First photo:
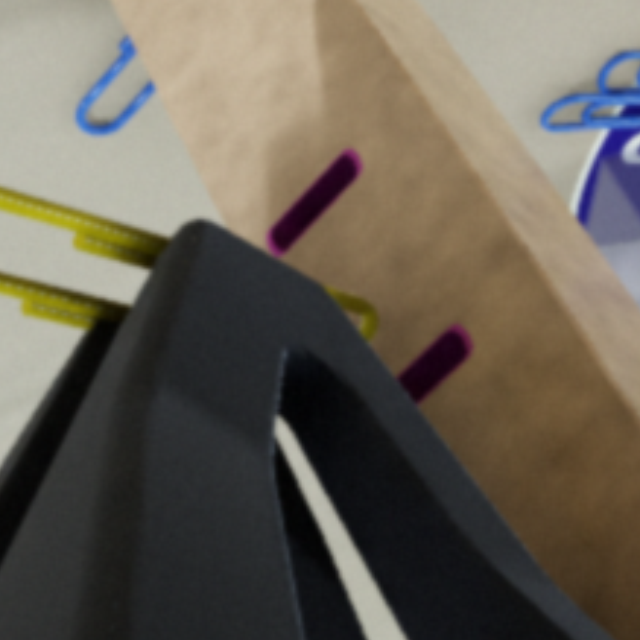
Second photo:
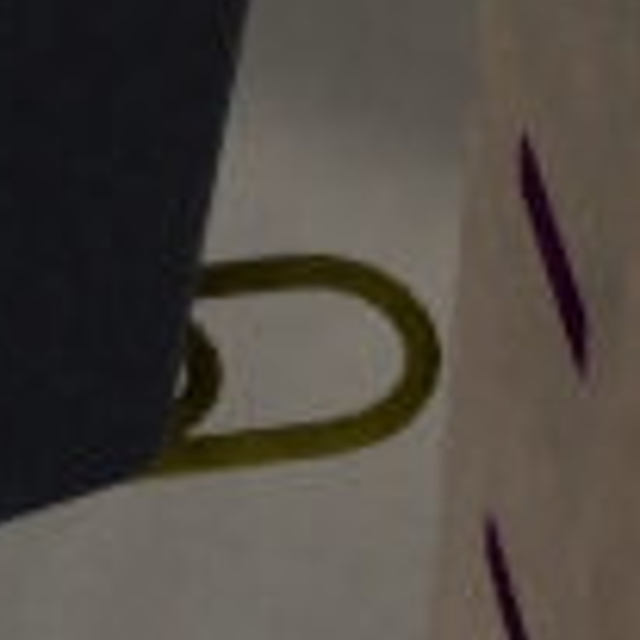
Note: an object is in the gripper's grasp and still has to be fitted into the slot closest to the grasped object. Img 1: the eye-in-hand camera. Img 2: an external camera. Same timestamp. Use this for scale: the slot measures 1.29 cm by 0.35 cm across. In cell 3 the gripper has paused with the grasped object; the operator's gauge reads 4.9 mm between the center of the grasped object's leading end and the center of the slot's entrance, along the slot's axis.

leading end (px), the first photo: (360, 346)
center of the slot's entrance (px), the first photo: (415, 382)
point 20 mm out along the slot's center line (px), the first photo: (270, 342)
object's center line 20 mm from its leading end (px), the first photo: (204, 305)
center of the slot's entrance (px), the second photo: (552, 250)
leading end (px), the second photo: (437, 338)
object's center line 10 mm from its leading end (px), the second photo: (206, 365)
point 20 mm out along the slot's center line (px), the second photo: (80, 299)
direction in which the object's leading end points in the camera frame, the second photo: [0.96, -0.09, 0.26]
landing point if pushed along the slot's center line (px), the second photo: (548, 325)
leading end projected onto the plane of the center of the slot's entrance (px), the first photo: (393, 356)

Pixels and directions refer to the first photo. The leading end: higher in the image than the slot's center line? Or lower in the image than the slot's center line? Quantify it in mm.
higher, 2 mm

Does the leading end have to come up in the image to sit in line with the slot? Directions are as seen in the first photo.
no

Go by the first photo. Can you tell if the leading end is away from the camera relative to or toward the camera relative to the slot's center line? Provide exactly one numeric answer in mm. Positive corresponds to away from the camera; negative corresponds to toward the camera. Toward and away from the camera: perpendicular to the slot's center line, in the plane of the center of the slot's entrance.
+3

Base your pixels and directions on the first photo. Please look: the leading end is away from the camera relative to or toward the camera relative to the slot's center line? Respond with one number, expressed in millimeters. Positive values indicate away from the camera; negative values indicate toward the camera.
+3

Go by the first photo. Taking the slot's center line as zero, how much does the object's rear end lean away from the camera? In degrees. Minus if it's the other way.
0

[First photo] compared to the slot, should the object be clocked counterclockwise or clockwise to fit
counterclockwise

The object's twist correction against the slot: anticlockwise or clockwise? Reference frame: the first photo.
The twist correction is anticlockwise.

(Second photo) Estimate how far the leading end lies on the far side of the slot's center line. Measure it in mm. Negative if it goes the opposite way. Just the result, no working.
+2

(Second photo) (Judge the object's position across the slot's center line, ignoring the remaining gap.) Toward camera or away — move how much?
2 mm toward the camera.
